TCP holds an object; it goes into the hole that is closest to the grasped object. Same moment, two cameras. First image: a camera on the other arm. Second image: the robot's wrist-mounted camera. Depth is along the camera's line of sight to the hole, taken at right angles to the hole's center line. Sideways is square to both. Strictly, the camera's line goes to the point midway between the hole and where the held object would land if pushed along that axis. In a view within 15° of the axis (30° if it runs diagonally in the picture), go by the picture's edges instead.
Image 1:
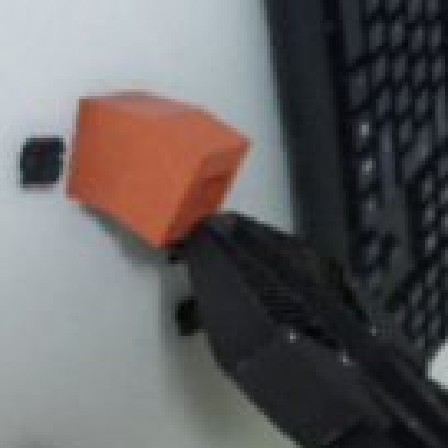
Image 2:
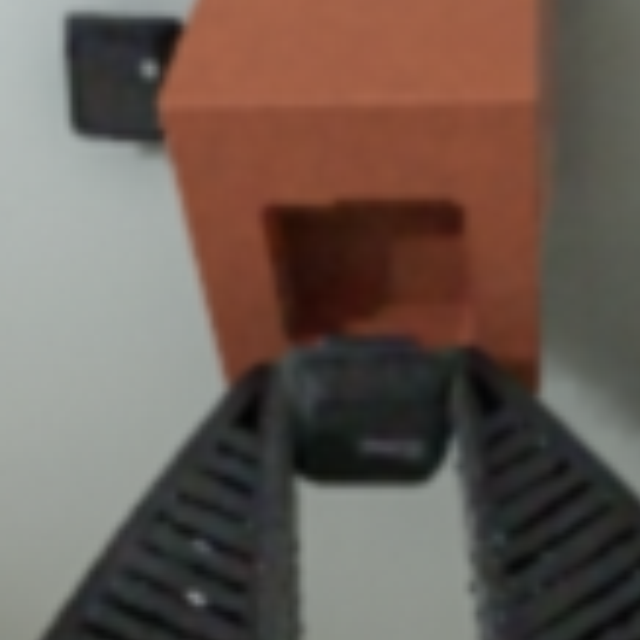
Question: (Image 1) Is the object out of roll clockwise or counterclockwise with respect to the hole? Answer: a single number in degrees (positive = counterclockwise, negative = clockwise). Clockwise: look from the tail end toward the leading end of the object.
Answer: -10

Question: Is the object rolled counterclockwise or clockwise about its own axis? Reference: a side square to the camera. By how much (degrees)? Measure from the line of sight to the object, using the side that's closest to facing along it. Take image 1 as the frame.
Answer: Hard to tell from this view: somewhere between 5 deg clockwise and 27 deg counterclockwise. I'd look again from closer, or from another side.

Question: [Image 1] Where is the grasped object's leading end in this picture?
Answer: (199, 225)

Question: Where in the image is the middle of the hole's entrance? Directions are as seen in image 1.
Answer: (205, 197)

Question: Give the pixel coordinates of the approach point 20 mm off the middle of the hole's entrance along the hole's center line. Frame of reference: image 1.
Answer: (247, 227)

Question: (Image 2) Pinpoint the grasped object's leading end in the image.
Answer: (367, 369)

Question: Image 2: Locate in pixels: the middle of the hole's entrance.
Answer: (369, 277)

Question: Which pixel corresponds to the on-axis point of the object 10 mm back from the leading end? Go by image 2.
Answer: (372, 442)

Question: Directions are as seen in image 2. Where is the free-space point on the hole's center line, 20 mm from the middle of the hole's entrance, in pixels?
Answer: (348, 429)

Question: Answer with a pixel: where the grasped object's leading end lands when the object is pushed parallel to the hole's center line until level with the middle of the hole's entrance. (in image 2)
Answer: (370, 347)

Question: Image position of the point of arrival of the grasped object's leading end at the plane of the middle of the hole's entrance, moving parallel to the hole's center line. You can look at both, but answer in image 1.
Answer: (192, 221)
